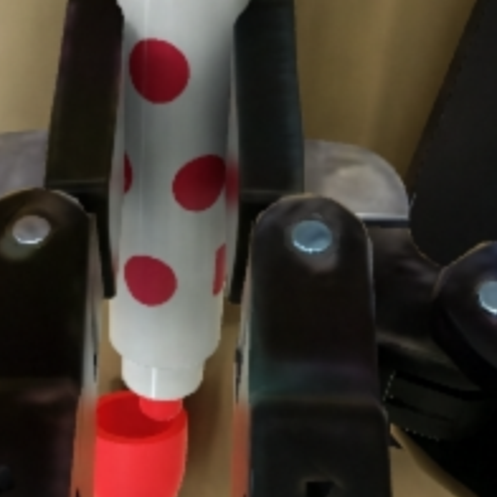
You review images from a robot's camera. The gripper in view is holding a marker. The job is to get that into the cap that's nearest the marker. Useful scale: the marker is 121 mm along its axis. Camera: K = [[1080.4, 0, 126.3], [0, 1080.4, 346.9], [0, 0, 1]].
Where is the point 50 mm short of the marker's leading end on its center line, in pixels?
(175, 127)
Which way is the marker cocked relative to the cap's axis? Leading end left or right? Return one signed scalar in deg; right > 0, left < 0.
-1
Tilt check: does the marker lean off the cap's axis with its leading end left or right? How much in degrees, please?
left, 1°
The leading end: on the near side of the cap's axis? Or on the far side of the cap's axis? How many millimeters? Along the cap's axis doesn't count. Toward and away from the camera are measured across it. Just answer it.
near side, 2.5 mm
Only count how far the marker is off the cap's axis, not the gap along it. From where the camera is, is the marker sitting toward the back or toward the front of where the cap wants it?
front
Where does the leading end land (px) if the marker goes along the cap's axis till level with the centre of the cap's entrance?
(160, 424)
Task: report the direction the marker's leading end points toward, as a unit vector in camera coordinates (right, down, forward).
[-0.02, 0.80, 0.61]
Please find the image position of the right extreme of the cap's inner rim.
(175, 417)
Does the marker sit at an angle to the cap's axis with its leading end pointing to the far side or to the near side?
far side
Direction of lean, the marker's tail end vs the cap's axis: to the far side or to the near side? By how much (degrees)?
near side, 10°
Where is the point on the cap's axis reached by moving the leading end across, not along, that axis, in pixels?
(135, 402)
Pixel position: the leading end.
(160, 411)
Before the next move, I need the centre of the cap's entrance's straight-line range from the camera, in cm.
17.9 cm
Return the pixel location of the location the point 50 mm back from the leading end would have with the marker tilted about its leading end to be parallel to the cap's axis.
(167, 105)
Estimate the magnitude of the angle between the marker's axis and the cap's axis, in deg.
10°
